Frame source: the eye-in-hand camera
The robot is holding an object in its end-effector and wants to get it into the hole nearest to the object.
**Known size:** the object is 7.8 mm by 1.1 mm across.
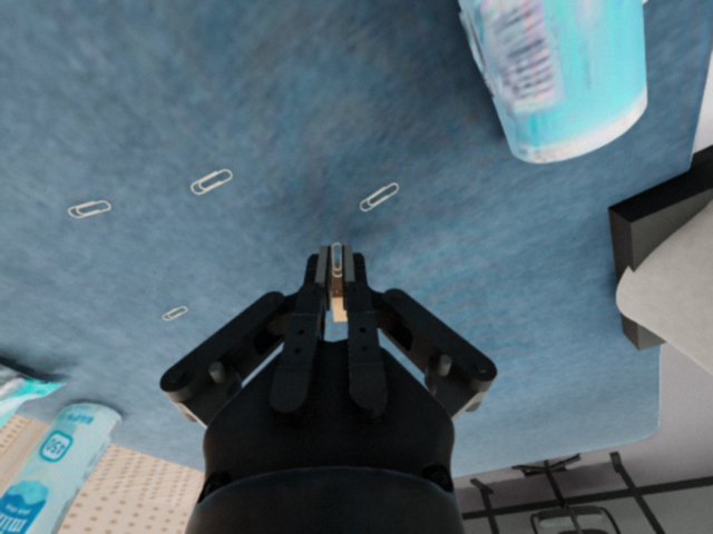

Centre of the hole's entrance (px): (343, 291)
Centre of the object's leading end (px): (338, 276)
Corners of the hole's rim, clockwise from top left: (336, 290), (349, 289), (349, 291), (336, 292)
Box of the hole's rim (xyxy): [336, 289, 349, 292]
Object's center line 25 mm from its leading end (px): (336, 247)
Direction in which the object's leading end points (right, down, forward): [0.00, 0.75, 0.66]
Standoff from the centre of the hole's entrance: 10 mm
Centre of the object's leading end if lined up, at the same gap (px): (342, 280)
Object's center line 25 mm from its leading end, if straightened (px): (335, 247)
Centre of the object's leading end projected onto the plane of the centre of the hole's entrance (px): (338, 286)
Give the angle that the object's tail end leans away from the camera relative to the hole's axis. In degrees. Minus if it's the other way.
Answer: -2.0
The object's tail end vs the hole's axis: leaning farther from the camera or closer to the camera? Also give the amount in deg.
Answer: Closer, 2.0°
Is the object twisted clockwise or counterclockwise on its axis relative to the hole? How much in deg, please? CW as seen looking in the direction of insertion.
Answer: Unclear from this view: probably between 20.0° clockwise and 14.0° counterclockwise. I'd look again from closer, or from another side.
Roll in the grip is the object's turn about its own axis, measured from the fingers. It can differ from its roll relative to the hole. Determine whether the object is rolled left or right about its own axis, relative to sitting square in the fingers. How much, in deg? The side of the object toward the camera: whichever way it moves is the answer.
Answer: Can't tell exactly from this view: probably between 25.0° left and 8.0° right. I'd look again from closer, or from another side.
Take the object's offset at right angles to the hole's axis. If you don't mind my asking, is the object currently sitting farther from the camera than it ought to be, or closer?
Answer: farther
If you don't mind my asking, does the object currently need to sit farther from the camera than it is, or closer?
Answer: closer
